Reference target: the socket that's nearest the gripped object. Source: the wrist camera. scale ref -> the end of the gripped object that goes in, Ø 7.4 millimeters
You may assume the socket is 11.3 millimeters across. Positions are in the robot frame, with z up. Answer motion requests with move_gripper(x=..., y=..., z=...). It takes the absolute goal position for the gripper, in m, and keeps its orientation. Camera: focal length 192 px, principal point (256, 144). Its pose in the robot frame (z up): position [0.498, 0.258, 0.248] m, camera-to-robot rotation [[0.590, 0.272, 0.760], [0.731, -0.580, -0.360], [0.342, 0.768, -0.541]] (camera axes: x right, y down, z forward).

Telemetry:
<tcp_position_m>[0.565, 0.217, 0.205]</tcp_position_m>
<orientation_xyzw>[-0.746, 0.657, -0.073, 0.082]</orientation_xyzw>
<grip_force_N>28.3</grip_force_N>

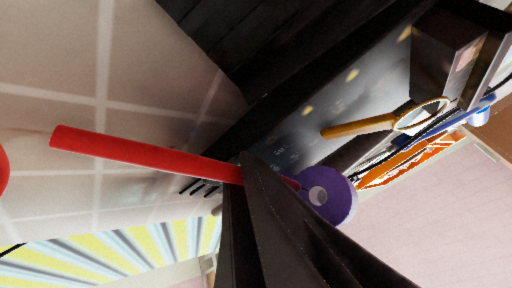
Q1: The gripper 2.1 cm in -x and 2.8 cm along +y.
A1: move_gripper(x=0.544, y=0.245, z=0.205)
